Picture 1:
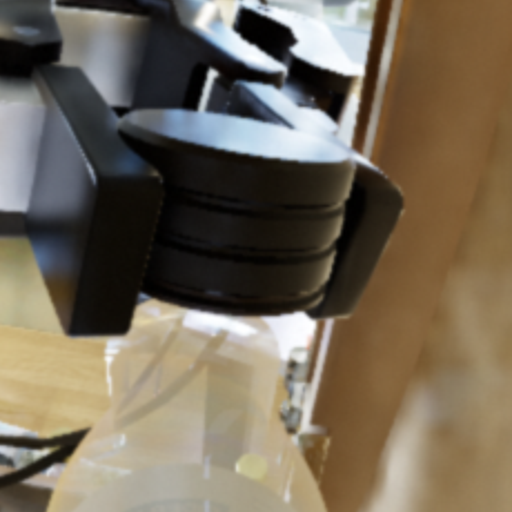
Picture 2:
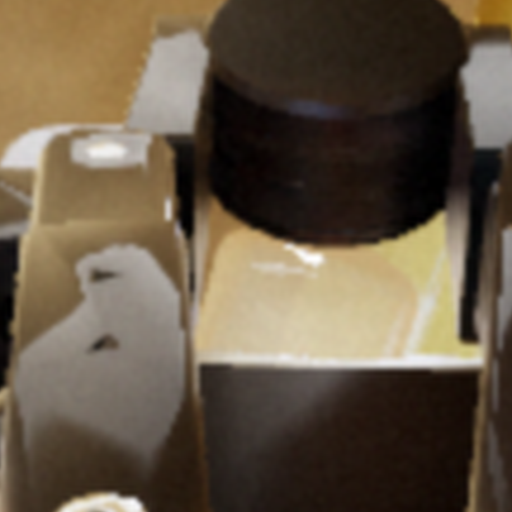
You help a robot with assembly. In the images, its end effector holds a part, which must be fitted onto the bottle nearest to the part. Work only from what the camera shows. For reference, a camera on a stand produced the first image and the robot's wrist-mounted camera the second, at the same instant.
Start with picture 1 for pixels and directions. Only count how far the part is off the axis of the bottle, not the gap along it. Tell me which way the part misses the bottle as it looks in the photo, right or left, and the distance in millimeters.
Right, 2.1 millimeters
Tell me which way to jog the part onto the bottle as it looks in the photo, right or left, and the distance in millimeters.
Left, 2.1 millimeters
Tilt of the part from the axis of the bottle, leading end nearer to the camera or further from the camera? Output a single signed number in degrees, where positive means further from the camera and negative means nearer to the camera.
-18
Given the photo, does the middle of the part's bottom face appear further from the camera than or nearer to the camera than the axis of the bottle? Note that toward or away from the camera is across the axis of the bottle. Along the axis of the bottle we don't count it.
Further
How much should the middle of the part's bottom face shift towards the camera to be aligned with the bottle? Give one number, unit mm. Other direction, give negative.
1.0
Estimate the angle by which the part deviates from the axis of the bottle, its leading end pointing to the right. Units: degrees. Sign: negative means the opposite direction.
-6
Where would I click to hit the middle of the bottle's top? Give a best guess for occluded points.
(193, 349)
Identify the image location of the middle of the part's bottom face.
(213, 268)
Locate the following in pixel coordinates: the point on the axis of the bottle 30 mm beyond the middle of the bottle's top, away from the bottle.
(201, 166)
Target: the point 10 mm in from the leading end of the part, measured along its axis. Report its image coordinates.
(226, 194)
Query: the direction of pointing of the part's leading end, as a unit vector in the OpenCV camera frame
[-0.18, 0.89, 0.43]
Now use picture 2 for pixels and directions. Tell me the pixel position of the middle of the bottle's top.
(318, 276)
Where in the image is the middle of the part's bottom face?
(332, 165)
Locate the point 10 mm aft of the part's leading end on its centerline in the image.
(334, 93)
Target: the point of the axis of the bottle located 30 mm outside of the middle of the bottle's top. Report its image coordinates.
(389, 45)
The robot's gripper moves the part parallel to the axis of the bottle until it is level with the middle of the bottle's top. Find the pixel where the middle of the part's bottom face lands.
(299, 272)
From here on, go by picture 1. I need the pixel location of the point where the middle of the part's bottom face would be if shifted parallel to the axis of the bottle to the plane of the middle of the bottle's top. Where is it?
(208, 345)
